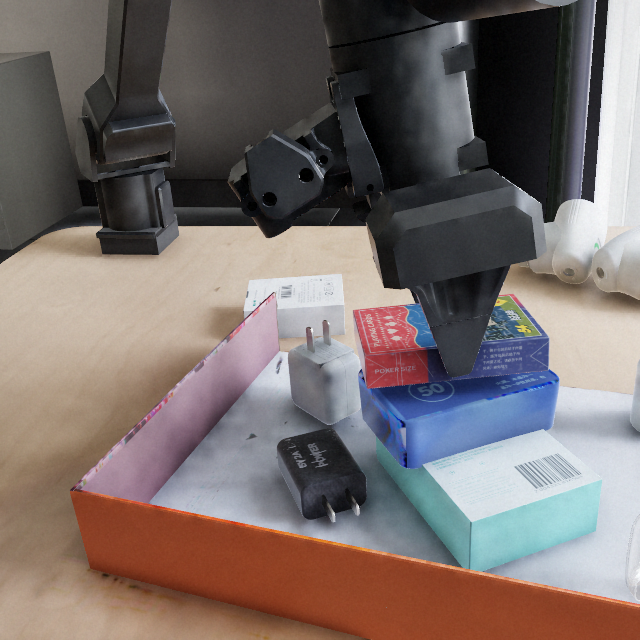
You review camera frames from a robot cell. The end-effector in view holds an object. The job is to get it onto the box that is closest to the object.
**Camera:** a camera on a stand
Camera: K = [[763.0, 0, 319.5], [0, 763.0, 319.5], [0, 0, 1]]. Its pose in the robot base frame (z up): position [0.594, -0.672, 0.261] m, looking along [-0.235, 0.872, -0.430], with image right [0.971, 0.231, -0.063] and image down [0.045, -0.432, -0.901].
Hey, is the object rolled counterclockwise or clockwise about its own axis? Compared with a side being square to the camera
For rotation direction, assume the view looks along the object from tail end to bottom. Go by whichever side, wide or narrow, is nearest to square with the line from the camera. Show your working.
Across its bottom, its midline runs from (360, 363) to (530, 346)
Square to the camera, that would run from (360, 355) to (533, 353)
So it's rolled about 11° counterclockwise
Answer: counterclockwise
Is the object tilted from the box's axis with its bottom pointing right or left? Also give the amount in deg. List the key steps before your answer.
Bottom at (445, 354)
10 mm back along its center line: (445, 336)
If it were straight, that would be at (445, 337)
The difference has a component of 0.6 px left
At about 1.98 px/mm, that's 0.6 / 1.98 = 0.3 mm
Its tail end leans asin(0.3 / 10) = 2° that way, so its bottom points right
Answer: right, 2 deg
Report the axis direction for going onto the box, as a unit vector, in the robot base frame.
[0.00, 0.00, -1.00]
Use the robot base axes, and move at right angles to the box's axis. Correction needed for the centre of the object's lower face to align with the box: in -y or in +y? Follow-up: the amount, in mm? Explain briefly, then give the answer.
Move right ≈ 5.8 mm, along [1.00, 0.07, 0.00]
Move away from the camera ≈ -5.1 mm, along [-0.07, 1.00, 0.00]
y: 5.8 × 0.07 + -5.1 × 1.0 = -4.7 mm
Answer: -y, 4.7 mm
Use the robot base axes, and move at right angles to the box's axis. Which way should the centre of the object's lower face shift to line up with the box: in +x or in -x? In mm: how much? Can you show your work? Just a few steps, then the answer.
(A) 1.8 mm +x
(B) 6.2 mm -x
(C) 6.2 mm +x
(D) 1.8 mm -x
Move right ≈ 5.8 mm, along [1.00, 0.07, 0.00]
Move away from the camera ≈ -5.1 mm, along [-0.07, 1.00, 0.00]
x: 5.8 × 1.0 + -5.1 × -0.07 = 6.2 mm
Answer: C
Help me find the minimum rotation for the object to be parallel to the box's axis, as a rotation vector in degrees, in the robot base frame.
[3, 2, 0]
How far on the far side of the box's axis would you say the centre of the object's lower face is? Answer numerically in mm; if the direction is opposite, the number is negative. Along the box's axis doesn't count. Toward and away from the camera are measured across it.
5.1
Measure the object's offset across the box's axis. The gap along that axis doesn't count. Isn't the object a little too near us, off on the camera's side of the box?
No
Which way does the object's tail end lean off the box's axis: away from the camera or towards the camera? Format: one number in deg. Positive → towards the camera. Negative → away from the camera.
-3
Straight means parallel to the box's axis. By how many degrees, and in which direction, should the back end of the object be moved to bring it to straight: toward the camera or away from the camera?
3°, toward the camera
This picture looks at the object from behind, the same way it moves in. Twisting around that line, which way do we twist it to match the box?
Counterclockwise.
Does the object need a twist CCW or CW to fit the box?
It needs a 17° twist CCW.
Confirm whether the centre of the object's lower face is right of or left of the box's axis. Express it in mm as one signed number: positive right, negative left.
-5.8
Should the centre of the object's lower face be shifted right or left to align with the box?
right
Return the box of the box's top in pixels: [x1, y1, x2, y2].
[352, 331, 567, 424]
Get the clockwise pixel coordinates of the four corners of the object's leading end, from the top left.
(354, 340), (513, 324), (549, 371), (366, 389)
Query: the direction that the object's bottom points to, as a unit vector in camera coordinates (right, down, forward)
[0.08, 0.92, 0.38]
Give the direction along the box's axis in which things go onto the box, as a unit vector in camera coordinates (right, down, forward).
[0.06, 0.90, 0.43]
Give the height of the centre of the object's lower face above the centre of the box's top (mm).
8.2 mm
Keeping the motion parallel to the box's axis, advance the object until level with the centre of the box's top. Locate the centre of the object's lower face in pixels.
(445, 368)
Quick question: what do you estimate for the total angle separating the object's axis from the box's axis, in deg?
3 deg
